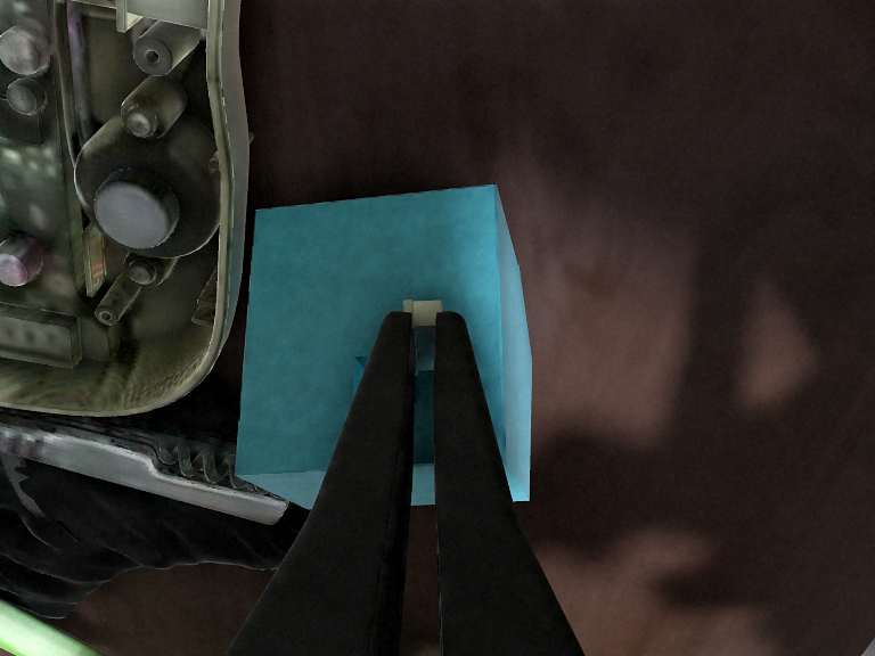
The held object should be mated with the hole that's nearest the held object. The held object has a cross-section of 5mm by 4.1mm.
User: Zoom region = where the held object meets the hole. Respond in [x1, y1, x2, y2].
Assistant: [310, 210, 600, 500]
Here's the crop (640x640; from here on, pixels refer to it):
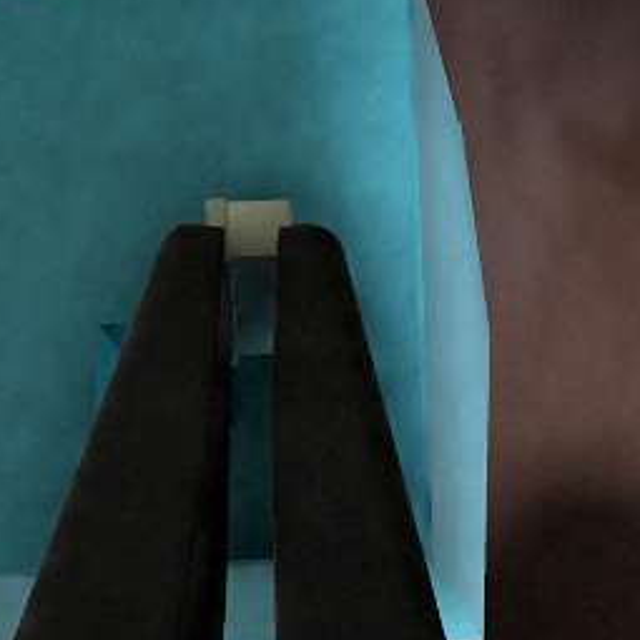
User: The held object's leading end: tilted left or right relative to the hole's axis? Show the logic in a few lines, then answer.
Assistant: Leading end at (255, 333)
10 mm back along its center line: (252, 278)
If it were straight, that would be at (221, 281)
The difference has a component of 30.6 px right
At about 15.98 px/mm, that's 30.6 / 15.98 = 1.9 mm
Its rear end leans asin(1.9 / 10) = 11° that way, so its leading end points left
=> Left
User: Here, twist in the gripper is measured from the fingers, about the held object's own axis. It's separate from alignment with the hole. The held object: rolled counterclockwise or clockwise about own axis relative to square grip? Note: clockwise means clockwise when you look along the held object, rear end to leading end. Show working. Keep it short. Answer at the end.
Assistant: Across its leading end, its midline runs from (217, 335) to (293, 331)
Square in the fingers, that would run from (217, 332) to (293, 333)
So it's rolled about 4° counterclockwise
=> Counterclockwise
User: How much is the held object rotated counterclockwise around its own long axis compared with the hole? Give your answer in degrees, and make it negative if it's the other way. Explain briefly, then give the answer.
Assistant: Across its leading end, its midline runs from (217, 335) to (293, 331)
Matched to the hole, that would run from (217, 333) to (293, 333)
So it's rolled about 3° counterclockwise
=> 3
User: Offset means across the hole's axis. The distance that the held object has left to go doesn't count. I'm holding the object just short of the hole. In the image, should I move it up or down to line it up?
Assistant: down
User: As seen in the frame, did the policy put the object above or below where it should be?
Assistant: Above
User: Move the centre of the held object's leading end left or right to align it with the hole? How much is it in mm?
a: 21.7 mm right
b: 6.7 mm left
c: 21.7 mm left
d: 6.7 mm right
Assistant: b
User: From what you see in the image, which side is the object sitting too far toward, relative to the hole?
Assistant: The right
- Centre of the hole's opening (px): (166, 381)
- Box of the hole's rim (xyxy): [94, 318, 237, 449]
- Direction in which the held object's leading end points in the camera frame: [0.00, 0.37, 0.93]
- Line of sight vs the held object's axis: 20°
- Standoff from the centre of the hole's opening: 2.4 mm
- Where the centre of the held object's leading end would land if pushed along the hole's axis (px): (263, 344)
